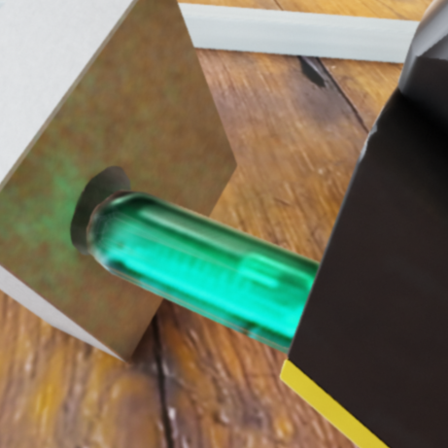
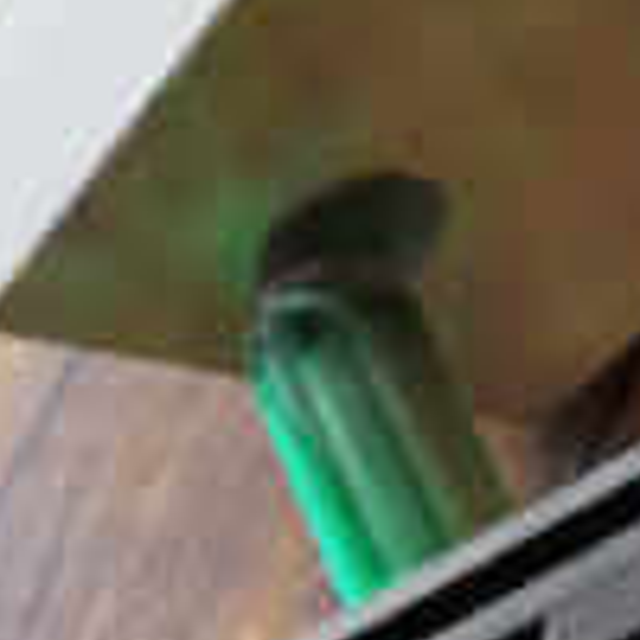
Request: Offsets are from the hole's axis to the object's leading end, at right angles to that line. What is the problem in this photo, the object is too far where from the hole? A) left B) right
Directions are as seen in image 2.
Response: A
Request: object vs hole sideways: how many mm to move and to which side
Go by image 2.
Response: 6 mm, right
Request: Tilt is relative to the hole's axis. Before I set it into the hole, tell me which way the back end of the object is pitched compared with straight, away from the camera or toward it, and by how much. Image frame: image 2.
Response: Away from the camera by 2°
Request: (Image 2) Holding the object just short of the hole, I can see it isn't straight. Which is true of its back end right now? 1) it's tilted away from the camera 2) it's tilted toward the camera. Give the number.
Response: 1
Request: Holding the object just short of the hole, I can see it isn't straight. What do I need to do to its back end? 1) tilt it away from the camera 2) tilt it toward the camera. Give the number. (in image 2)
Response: 2
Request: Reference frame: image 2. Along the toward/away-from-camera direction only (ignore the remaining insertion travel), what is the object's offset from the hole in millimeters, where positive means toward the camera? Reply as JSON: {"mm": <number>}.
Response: {"mm": 2}
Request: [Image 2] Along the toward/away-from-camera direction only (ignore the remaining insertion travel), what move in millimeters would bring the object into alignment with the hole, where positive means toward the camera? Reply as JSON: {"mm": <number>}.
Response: {"mm": -2}
